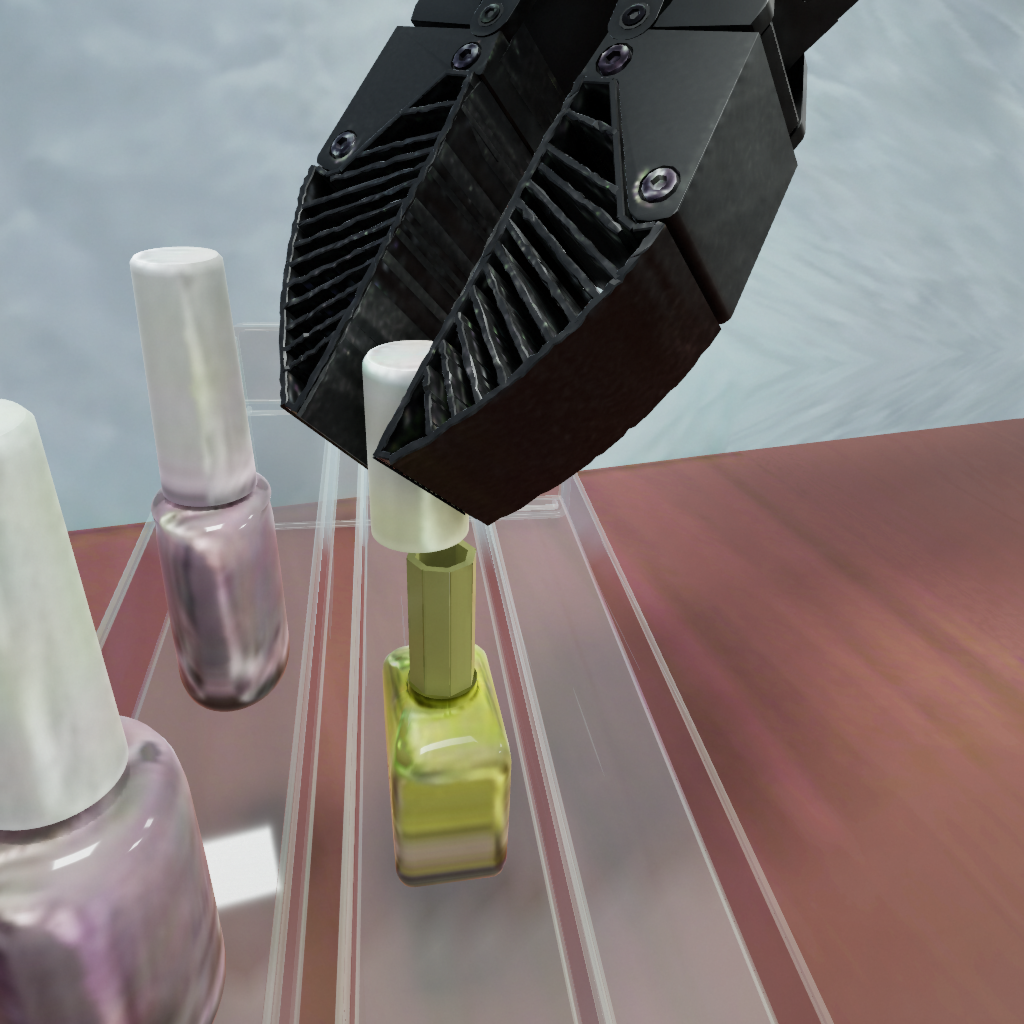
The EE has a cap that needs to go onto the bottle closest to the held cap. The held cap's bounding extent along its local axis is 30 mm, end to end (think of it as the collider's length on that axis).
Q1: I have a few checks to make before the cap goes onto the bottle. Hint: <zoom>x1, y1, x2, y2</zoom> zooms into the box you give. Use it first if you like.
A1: <zoom>180, 300, 570, 690</zoom>
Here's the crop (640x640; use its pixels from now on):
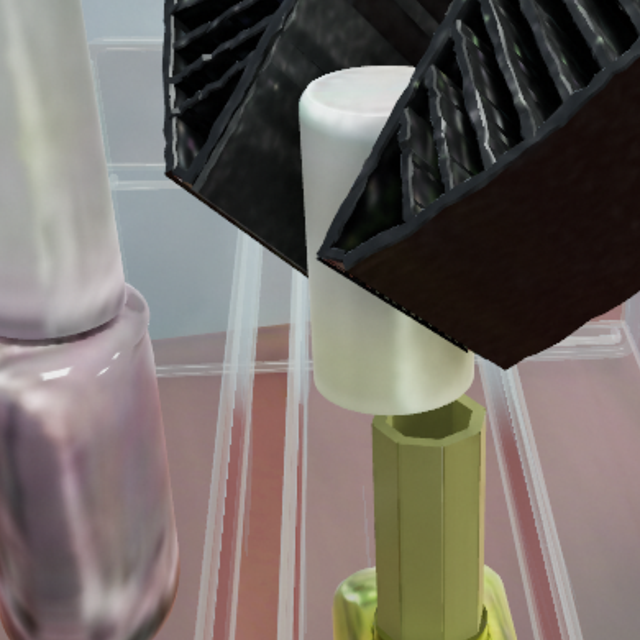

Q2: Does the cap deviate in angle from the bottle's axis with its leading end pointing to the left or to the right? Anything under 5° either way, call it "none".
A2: none

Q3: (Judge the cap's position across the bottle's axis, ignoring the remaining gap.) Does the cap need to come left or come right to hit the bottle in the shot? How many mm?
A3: Right, 4 mm

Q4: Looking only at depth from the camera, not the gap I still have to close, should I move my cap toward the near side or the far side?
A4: Toward the far side.

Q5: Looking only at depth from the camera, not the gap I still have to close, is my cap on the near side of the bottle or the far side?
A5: It's on the near side.
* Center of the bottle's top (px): [429, 416]
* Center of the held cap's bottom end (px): [394, 373]
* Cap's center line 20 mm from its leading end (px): [388, 191]
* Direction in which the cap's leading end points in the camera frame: [-0.02, 0.88, 0.48]
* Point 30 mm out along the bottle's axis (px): [427, 147]
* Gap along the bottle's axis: 6 mm
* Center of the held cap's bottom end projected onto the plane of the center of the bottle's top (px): [395, 426]
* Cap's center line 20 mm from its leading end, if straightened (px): [390, 191]
